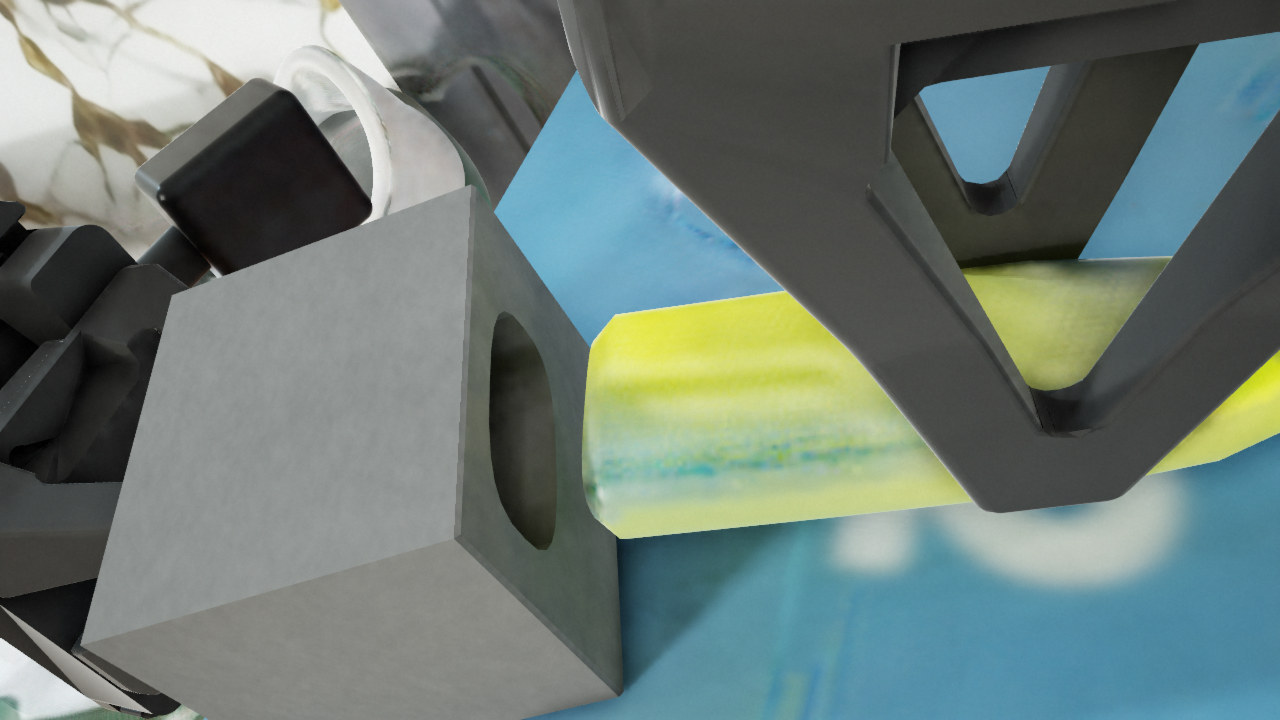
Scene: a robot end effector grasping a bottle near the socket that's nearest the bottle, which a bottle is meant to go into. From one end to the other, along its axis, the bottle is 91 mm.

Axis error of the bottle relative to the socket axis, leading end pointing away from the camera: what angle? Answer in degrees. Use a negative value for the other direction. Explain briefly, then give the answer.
If it were straight, the bottle would be seen about 72° from end-on
It's seen about 76° from end-on
Its tail end leans 76 - 72 = 4° away from the camera, so its leading end points towards the camera
Final answer: -4
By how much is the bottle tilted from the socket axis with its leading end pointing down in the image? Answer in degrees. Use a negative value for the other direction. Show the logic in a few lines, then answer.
Leading end at (595, 427)
50 mm back along its center line: (1047, 375)
If it were straight, that would be at (1032, 294)
The difference has a component of 82.8 px down in the image
At about 9.5 px/mm, that's 82.8 / 9.5 = 8.7 mm
Its tail end leans asin(8.7 / 50) = 10° that way, so its leading end points up in the image
Final answer: -10
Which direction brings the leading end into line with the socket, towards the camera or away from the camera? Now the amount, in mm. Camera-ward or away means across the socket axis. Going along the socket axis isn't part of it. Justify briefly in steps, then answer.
Leading end at (595, 427), socket at (524, 426)
Gap along the axis ≈ 9.1 mm
Pushed straight in, it lands at (524, 448)
Its miss has a component of 6.5 px towards the camera
Scale that way ≈ 3.12 px/mm
Offset = 6.5 / 3.12 = 2.1 mm
Final answer: 2.1 mm away
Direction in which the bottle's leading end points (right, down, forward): [-0.97, 0.12, 0.20]
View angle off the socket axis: 69 deg
